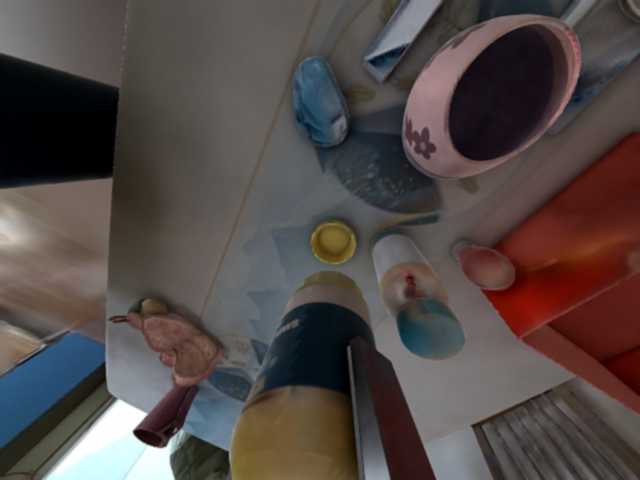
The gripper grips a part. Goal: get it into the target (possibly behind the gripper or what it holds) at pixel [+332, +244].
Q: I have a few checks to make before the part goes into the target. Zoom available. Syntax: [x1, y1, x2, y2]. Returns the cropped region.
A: [190, 140, 530, 480]
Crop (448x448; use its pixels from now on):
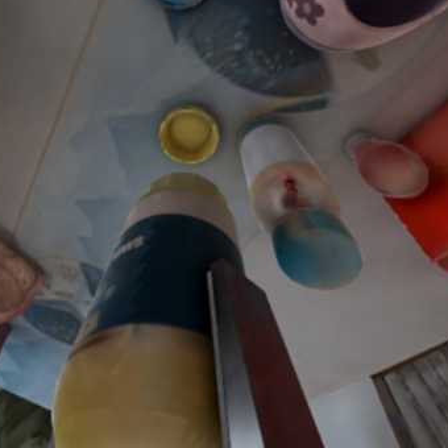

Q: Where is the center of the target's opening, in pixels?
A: (188, 137)

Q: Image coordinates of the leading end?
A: (183, 208)

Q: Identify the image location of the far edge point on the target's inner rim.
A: (184, 161)

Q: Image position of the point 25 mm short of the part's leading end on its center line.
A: (180, 237)

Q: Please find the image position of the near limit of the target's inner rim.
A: (192, 111)

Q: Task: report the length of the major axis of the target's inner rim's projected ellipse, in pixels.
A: 55 px

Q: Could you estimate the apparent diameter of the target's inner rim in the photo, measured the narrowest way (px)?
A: 49 px

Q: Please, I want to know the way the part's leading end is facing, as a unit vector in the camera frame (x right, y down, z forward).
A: [0.12, -0.35, 0.93]

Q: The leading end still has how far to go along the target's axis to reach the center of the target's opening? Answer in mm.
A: Unclear from this far: probably 99 to 126 mm. A closer look would settle it.

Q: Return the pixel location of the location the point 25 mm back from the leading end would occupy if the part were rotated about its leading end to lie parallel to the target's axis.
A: (179, 239)

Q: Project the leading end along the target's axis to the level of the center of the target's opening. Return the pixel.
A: (193, 138)

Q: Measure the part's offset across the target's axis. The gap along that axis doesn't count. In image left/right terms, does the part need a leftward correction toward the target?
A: Yes

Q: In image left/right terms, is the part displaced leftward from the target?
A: No

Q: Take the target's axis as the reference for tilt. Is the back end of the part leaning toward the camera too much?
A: Yes

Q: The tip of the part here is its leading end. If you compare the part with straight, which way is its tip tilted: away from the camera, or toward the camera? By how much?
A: Away from the camera, 3 degrees
